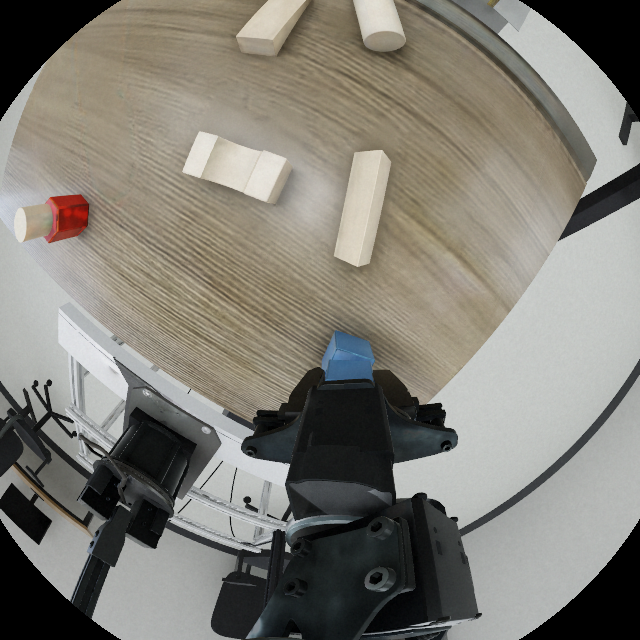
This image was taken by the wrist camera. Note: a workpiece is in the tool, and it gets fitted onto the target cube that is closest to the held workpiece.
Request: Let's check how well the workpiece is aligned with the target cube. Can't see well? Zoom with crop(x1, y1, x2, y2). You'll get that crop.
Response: crop(300, 310, 410, 420)
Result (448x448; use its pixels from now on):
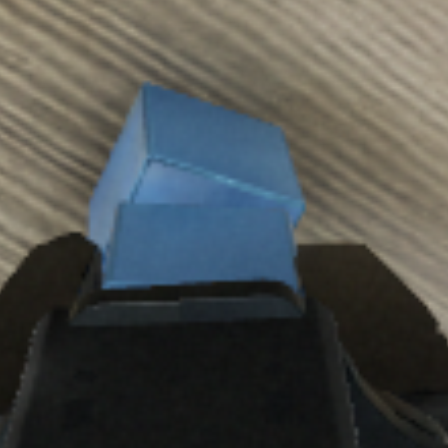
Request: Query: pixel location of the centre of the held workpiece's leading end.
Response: (198, 278)
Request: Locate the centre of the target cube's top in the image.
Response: (195, 251)
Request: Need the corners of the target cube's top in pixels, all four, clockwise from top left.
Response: (147, 153), (310, 206), (237, 337), (83, 292)
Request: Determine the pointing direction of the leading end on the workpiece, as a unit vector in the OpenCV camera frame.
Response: [0.10, -0.27, 0.96]
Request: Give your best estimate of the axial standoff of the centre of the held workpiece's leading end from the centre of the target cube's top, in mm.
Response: 4.1 mm
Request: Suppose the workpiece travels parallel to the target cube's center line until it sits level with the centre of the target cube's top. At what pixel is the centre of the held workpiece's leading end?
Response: (197, 264)
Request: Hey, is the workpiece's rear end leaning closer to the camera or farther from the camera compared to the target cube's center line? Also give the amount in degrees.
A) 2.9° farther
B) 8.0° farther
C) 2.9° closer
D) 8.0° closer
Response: D
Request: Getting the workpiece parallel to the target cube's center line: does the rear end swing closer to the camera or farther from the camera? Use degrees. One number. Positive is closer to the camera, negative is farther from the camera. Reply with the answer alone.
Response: -8.0
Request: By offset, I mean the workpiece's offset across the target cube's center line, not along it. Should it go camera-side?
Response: Yes.
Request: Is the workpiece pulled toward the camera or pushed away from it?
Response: pushed
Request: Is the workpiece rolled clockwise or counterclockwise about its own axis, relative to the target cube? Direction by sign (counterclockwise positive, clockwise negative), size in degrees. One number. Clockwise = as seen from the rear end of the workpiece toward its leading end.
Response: +19.7
